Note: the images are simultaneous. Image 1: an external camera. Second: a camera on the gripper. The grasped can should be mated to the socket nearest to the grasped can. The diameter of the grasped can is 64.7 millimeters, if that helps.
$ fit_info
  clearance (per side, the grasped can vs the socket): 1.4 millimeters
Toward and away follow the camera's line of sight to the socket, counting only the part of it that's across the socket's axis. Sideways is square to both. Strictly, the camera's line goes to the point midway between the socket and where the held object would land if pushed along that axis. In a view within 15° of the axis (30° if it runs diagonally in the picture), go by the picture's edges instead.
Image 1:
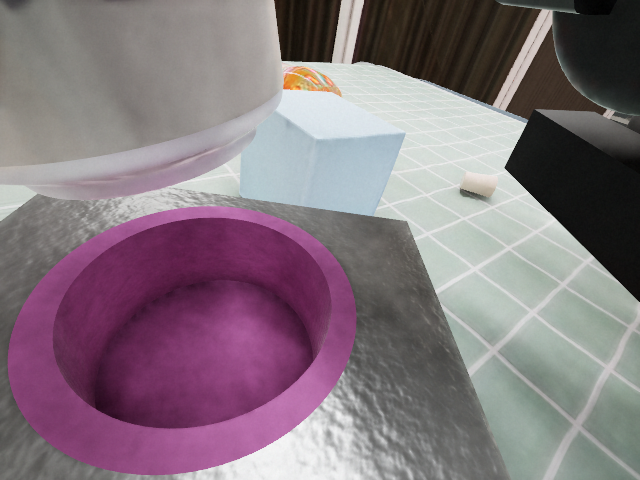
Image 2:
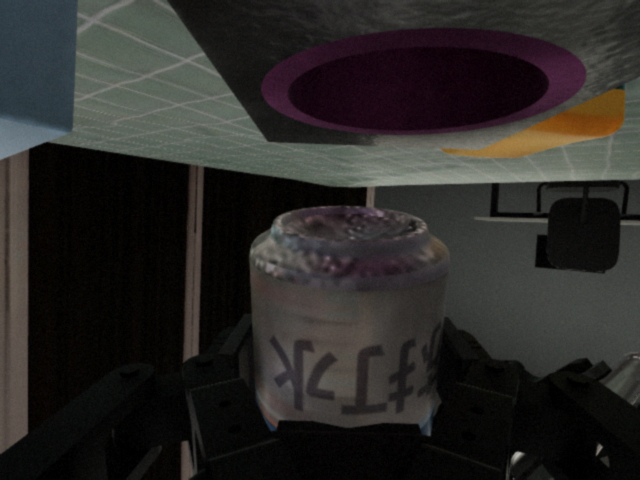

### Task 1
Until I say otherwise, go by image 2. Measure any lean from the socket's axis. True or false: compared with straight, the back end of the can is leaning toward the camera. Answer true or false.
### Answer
false

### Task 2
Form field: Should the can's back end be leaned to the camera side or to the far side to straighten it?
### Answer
The back end should be leaned 14° to the camera side.

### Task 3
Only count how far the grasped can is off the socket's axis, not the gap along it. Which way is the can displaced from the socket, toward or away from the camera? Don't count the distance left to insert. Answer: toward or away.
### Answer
away

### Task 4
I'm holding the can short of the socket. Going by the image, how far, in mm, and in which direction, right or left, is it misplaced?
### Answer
16 mm, left

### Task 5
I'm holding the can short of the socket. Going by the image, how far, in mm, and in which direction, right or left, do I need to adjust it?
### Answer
16 mm, right

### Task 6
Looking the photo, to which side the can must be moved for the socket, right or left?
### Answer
Right
